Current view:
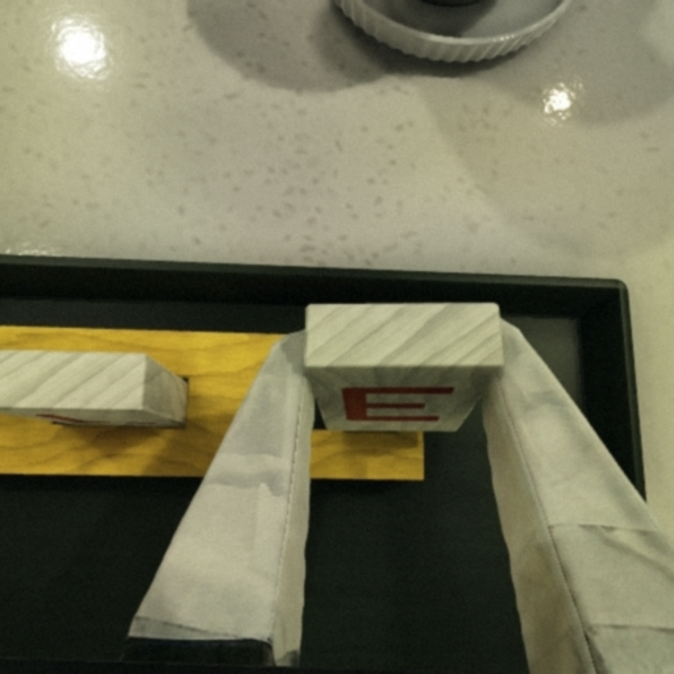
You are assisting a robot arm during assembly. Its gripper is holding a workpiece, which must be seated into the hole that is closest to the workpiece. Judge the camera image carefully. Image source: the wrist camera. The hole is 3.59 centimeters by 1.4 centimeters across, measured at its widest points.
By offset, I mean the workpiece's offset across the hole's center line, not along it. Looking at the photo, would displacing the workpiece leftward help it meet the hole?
Yes
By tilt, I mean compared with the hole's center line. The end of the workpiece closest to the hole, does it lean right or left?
It leans right.
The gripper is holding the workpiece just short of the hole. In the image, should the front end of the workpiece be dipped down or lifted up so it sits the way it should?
up
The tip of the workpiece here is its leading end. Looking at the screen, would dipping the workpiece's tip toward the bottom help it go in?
No
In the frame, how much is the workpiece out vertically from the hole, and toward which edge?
1.8 mm, toward the bottom edge
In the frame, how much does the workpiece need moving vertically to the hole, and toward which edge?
1.8 mm, toward the top edge
